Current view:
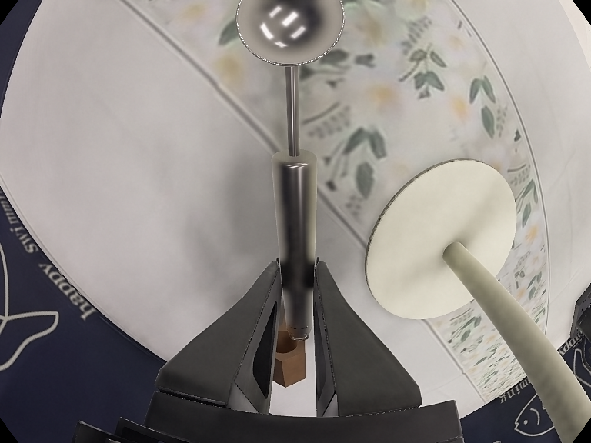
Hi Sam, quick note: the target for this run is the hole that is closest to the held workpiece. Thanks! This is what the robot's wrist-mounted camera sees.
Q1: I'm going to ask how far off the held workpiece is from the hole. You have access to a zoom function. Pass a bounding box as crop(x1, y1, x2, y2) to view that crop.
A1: crop(250, 270, 370, 390)
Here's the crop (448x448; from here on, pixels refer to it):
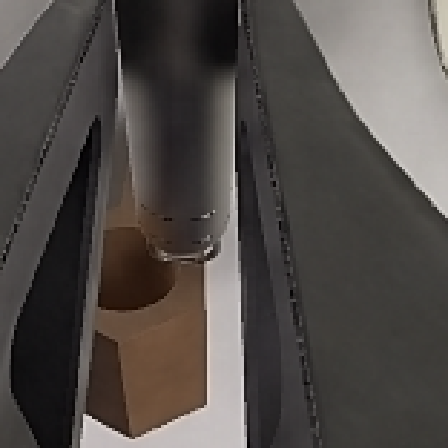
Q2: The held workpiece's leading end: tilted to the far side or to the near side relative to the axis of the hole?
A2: Far side
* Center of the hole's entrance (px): (123, 267)
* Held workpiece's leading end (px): (184, 262)
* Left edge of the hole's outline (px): (68, 270)
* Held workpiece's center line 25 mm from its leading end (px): (182, 190)
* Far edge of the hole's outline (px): (121, 226)
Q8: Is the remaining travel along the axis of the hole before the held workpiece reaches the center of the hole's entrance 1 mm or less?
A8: Yes
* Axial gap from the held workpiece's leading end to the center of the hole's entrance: 0.3 mm
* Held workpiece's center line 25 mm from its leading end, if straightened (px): (180, 168)
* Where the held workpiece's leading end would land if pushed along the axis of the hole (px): (184, 263)
